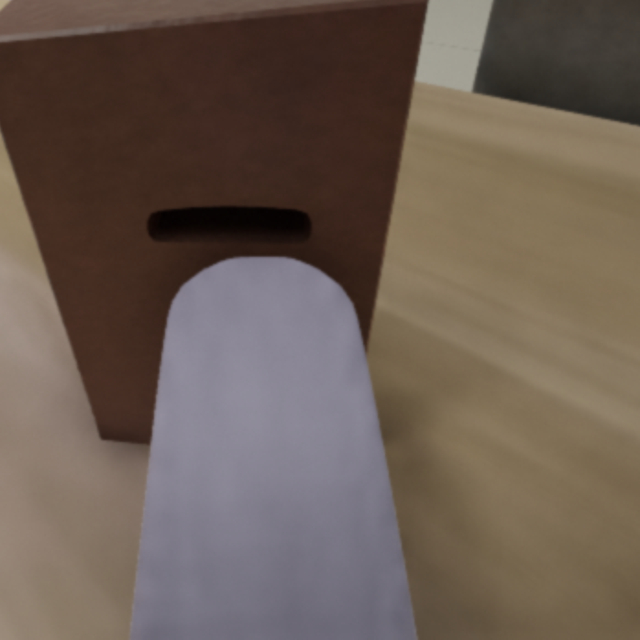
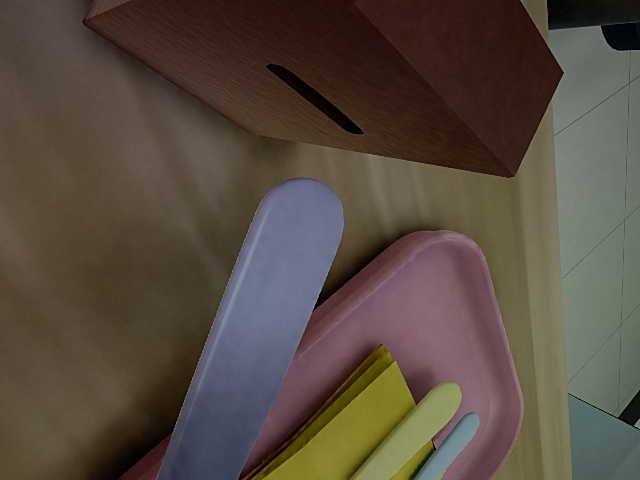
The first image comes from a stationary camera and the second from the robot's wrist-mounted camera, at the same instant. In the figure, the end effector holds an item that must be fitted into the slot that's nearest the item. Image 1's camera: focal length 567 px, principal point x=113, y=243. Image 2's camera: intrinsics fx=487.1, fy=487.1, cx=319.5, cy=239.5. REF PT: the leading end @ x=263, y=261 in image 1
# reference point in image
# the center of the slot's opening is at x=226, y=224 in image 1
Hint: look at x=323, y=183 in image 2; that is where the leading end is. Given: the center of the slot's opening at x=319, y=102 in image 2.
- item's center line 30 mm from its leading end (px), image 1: x=257, y=494
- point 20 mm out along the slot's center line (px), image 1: x=215, y=328
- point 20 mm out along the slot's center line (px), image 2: x=271, y=198
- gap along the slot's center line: 13.4 mm
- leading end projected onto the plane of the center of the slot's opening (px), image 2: x=355, y=119
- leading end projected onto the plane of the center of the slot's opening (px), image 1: x=265, y=196
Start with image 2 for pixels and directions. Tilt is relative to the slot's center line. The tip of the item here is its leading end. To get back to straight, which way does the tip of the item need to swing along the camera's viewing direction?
Toward the camera
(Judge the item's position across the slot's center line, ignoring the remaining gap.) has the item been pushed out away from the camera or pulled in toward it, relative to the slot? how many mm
pulled in toward the camera, 0.9 mm
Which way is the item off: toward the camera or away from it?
Toward the camera, 0.9 mm.
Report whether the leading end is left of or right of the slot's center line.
right
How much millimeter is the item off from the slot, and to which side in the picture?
7.3 mm to the right
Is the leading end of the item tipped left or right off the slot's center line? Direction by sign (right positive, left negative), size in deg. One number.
-3
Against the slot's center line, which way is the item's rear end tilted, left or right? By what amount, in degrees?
right, 3°
